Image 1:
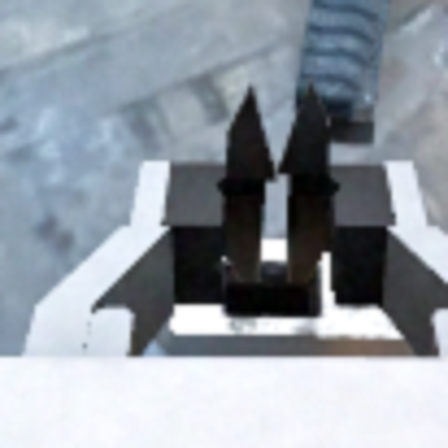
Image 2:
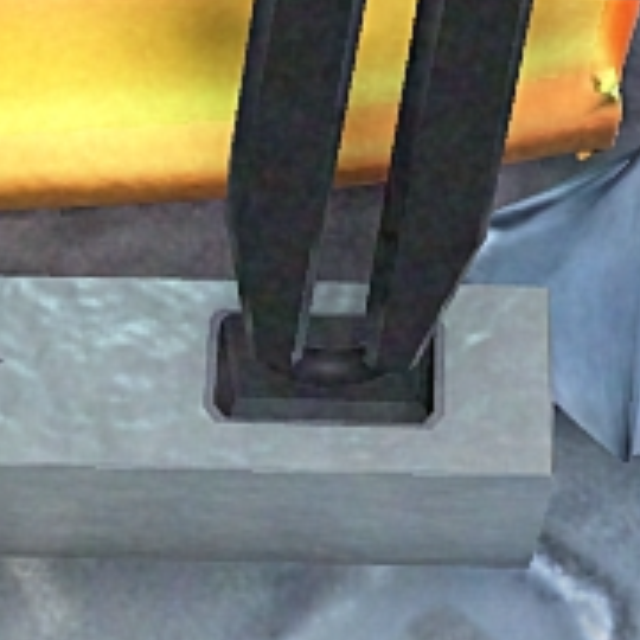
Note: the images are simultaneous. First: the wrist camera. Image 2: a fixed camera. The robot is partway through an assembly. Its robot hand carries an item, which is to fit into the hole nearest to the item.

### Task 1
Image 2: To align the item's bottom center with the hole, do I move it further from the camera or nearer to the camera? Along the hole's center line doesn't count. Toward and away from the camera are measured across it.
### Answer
further
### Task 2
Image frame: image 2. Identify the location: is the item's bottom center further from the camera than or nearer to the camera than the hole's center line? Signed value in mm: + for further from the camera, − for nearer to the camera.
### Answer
-2.3
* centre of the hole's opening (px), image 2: (325, 367)
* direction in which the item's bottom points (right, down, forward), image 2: [-0.07, 0.42, 0.90]
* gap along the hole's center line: 2.9 mm
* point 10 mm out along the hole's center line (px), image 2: (324, 323)
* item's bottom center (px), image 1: (272, 275)
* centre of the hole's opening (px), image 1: (272, 288)
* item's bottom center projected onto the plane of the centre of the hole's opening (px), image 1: (271, 278)
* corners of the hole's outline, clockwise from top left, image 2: (219, 313), (435, 317), (435, 423), (212, 419)
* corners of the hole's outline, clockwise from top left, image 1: (225, 261), (319, 263), (321, 317), (224, 315)
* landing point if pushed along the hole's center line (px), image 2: (327, 387)
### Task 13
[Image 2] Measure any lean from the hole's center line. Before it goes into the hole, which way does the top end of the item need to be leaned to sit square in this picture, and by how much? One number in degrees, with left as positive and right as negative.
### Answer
5°
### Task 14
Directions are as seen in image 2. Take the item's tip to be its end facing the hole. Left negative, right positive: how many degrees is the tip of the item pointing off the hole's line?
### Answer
-5°
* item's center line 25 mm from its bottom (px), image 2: (347, 254)
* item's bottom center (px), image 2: (326, 375)
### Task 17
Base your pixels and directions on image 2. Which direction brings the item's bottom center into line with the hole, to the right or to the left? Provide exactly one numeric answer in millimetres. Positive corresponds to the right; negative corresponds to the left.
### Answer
-0.1
